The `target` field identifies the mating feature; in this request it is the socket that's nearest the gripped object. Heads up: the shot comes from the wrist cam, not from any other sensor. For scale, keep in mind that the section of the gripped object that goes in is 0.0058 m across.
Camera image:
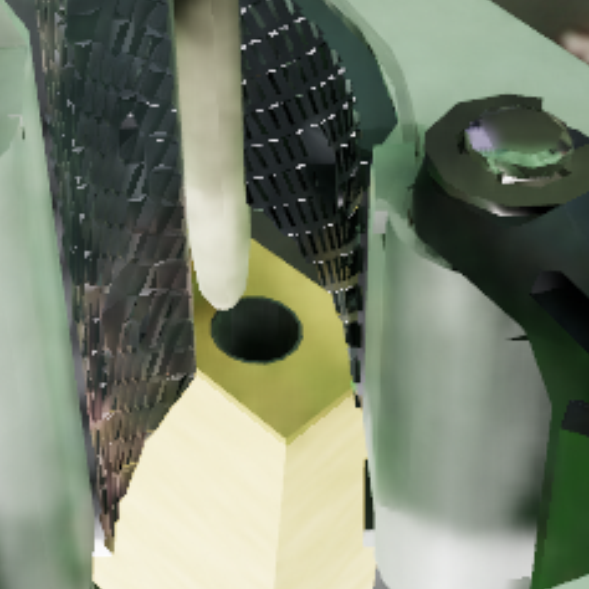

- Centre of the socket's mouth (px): [256, 329]
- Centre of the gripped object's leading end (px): [224, 302]
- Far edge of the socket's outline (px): [257, 298]
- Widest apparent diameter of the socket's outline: 85 px
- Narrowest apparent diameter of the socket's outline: 62 px
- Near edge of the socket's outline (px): [254, 361]
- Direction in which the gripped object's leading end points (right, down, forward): [0.06, 0.86, 0.51]
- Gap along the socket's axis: 1.9 mm
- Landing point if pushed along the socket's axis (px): [223, 317]

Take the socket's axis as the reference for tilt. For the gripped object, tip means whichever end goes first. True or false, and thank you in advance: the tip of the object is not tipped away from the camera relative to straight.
True

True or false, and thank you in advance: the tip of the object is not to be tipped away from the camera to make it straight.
False

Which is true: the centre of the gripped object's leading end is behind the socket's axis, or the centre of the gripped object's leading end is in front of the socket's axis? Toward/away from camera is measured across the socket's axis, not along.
Behind

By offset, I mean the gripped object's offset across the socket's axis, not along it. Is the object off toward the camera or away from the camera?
away from the camera

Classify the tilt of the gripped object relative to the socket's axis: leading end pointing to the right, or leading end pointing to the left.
Right

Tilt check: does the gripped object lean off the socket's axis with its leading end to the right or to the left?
Right
